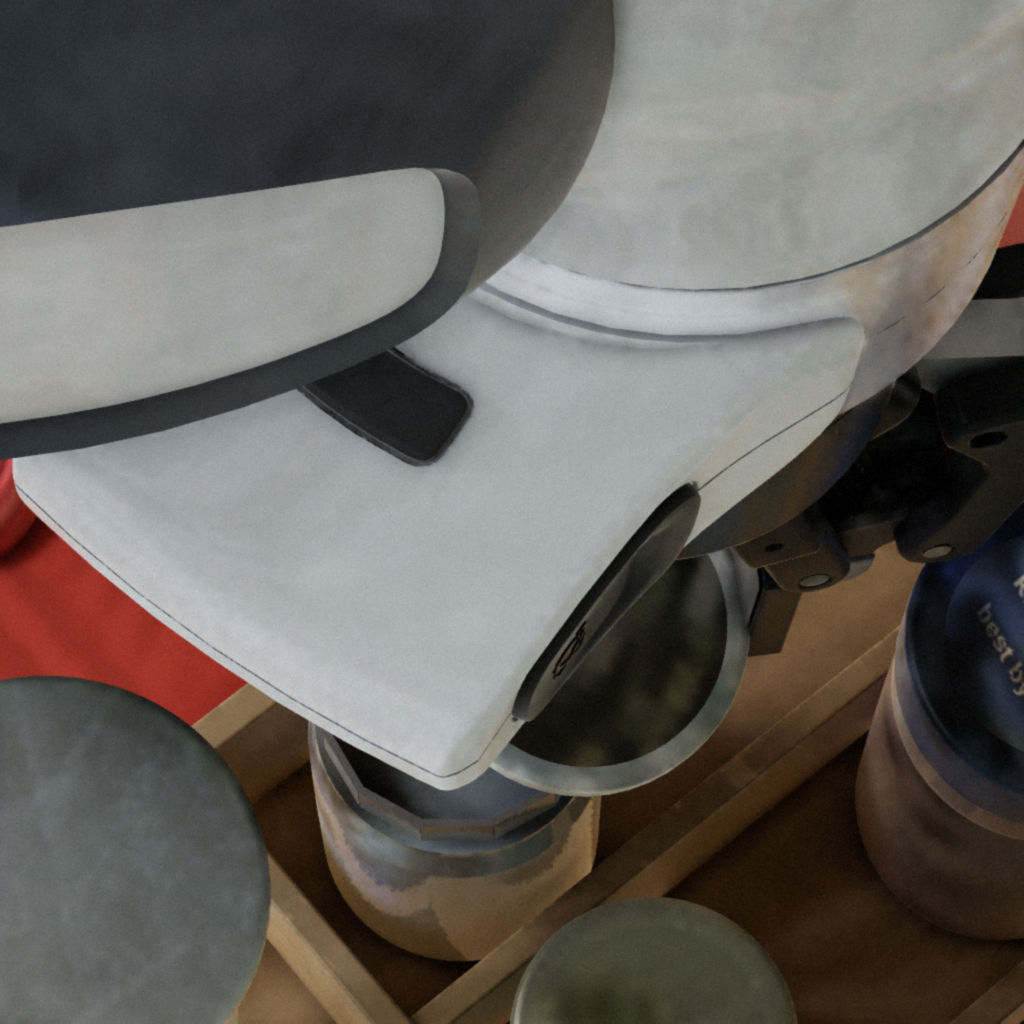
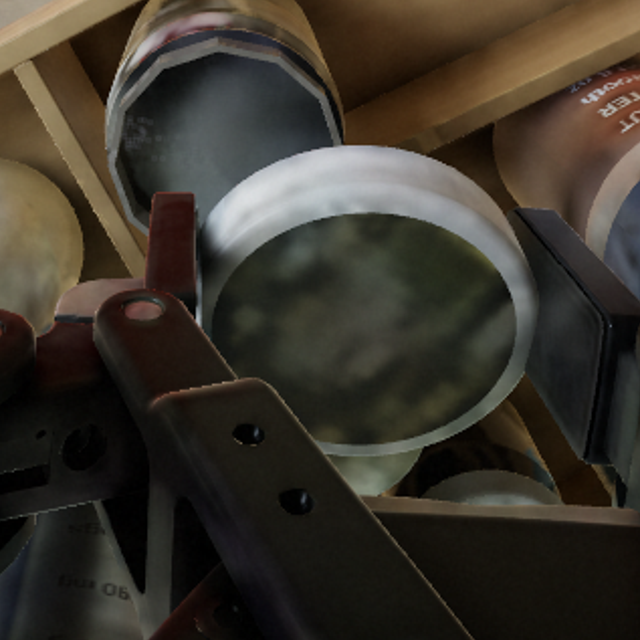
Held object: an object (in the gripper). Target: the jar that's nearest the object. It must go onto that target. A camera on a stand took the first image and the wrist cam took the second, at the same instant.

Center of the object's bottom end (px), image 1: [580, 631]
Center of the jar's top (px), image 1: [456, 698]
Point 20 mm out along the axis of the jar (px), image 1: [454, 659]
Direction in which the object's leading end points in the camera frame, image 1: [-0.05, 0.15, 0.99]
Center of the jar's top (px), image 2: [224, 160]
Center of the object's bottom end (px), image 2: [350, 284]
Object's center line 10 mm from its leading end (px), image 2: [358, 327]
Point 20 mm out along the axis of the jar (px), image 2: [225, 196]
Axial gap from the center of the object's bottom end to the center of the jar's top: 40.8 mm
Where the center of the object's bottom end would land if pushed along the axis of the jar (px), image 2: [323, 193]
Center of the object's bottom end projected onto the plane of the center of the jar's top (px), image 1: [576, 712]
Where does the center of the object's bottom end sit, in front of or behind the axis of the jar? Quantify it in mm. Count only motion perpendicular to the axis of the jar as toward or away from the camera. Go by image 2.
Behind, 10.3 mm
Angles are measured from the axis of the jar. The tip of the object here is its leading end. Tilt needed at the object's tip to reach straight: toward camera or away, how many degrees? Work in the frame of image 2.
Away, 13.9°
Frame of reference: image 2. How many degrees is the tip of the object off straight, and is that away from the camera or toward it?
13.9°, toward the camera
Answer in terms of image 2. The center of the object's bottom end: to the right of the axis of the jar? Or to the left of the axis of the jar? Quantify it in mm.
Right, 18.8 mm
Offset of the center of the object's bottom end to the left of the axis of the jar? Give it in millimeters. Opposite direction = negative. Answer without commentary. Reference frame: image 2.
-18.8
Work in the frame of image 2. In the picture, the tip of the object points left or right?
right
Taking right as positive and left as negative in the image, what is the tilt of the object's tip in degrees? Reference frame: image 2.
2.5°
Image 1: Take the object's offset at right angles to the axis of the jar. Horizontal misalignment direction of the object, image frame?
right
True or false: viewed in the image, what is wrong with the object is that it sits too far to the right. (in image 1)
True
